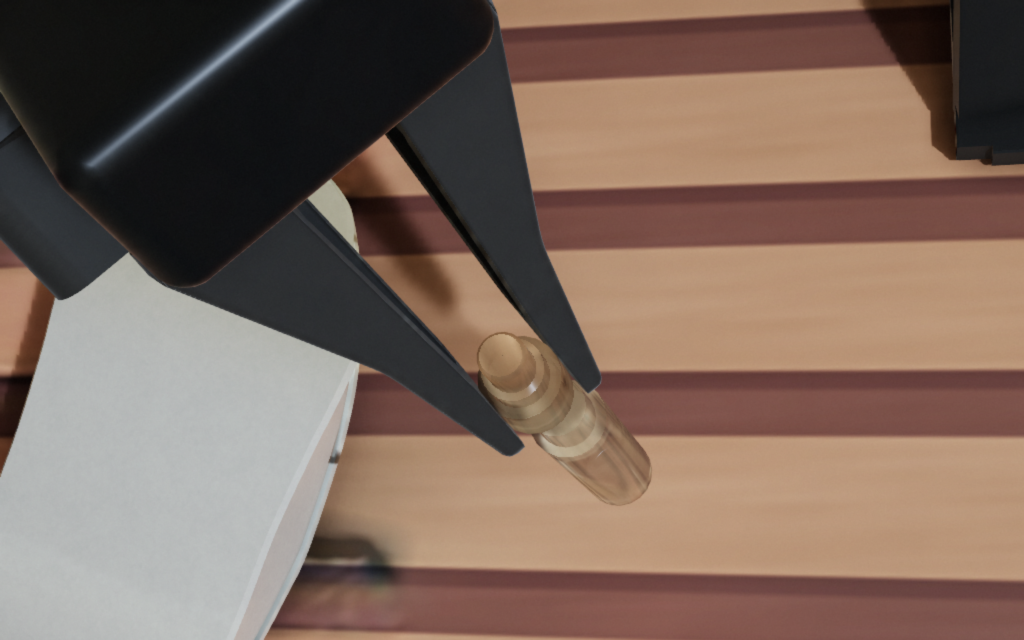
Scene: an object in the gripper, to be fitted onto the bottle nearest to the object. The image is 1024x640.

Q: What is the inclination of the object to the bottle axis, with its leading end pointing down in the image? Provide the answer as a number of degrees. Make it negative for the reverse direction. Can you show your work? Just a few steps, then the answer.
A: Leading end at (533,393)
20 mm back along its center line: (511,367)
If it were straight, that would be at (508,367)
The difference has a component of 0.9 px down in the image
At about 6.11 px/mm, that's 0.9 / 6.11 = 0.1 mm
Its rear end leans asin(0.1 / 20) = 0° that way
Final answer: 0

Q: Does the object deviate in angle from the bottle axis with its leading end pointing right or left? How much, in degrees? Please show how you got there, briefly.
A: Leading end at (533,393)
20 mm back along its center line: (511,367)
If it were straight, that would be at (508,367)
The difference has a component of 3.0 px right
At about 6.14 px/mm, that's 3.0 / 6.14 = 0.5 mm
Its rear end leans asin(0.5 / 20) = 1° that way, so its leading end points left
Final answer: 1° left

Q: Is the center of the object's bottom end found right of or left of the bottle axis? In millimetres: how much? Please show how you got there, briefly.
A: Leading end at (533,393), bottle at (555,406)
Gap along the axis ≈ 2.0 mm
Pushed straight on, it lands at (535,396)
Its miss has a component of 19.8 px left
Scale that way ≈ 5.75 px/mm
Offset = 19.8 / 5.75 = 3.4 mm
Final answer: 3.4 mm left

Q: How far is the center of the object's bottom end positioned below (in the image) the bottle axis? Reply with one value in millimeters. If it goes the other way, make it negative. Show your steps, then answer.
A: Leading end at (533,393), bottle at (555,406)
Gap along the axis ≈ 2.0 mm
Pushed straight on, it lands at (535,396)
Its miss has a component of 10.9 px up in the image
Scale that way ≈ 5.73 px/mm
Offset = 10.9 / 5.73 = 1.9 mm
Final answer: -1.9
